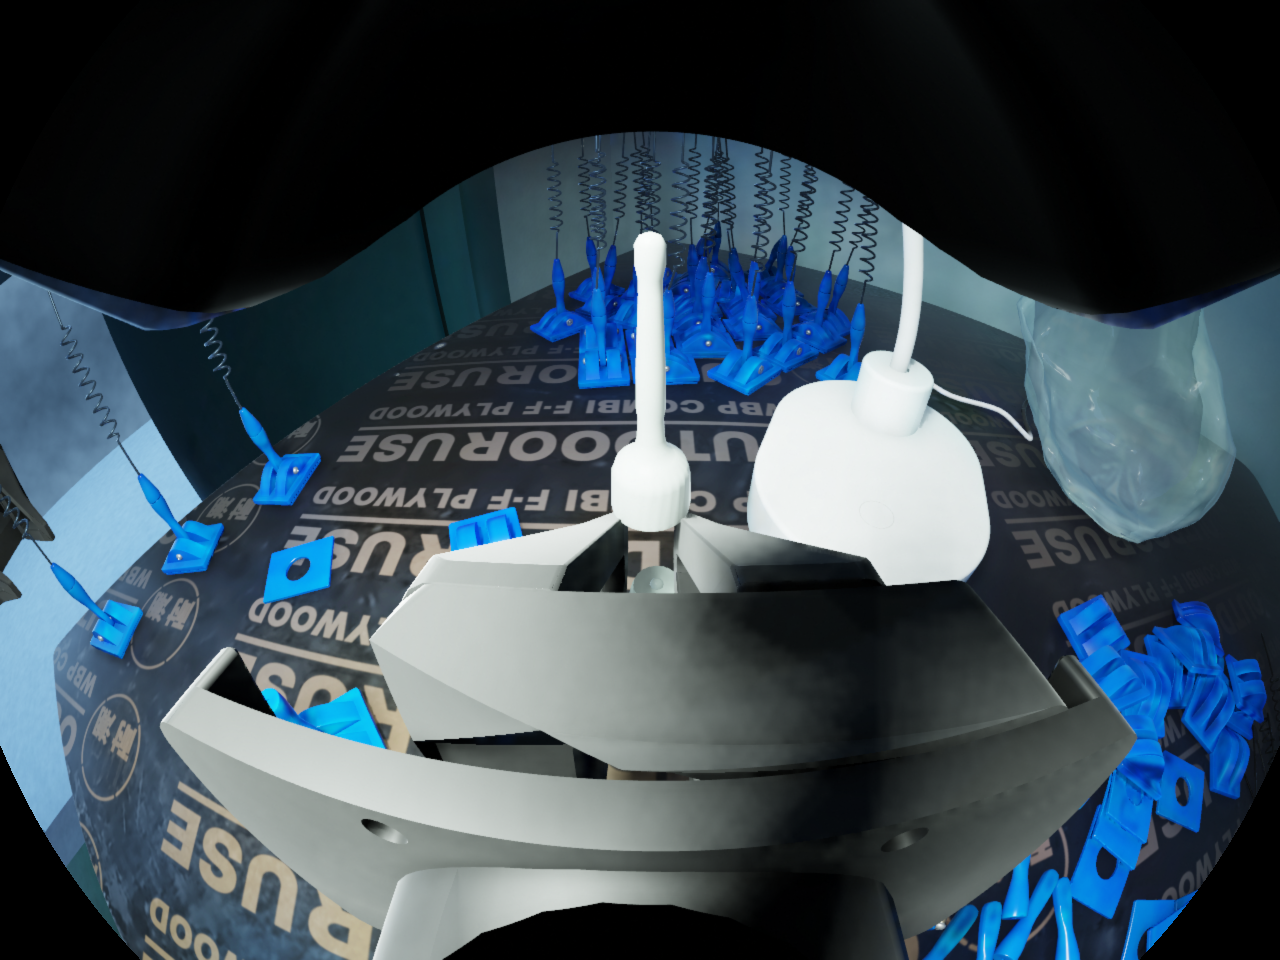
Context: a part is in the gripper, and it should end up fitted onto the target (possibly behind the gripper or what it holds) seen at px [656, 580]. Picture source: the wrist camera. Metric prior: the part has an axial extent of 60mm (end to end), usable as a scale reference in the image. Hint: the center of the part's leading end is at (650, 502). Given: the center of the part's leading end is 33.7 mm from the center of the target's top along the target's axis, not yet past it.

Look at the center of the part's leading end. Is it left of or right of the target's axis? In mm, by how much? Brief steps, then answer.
Lower end at (650, 502), target at (656, 580)
Gap along the axis ≈ 33.7 mm
Pushed straight on, it lands at (650, 586)
Its miss has a component of 6.1 px left
Scale that way ≈ 3.52 px/mm
Offset = 6.1 / 3.52 = 1.7 mm
Answer: 1.7 mm left
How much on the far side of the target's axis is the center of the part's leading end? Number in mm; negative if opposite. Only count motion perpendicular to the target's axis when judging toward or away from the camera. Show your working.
Lower end at (650, 502), target at (656, 580)
Gap along the axis ≈ 33.7 mm
Pushed straight on, it lands at (650, 586)
Its miss has a component of 5.9 px toward the camera
Scale that way ≈ 2.86 px/mm
Offset = 5.9 / 2.86 = 2.1 mm
Answer: -2.1
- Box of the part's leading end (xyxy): [611, 476, 690, 532]
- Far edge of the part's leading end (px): (651, 476)
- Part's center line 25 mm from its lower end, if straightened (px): (650, 412)
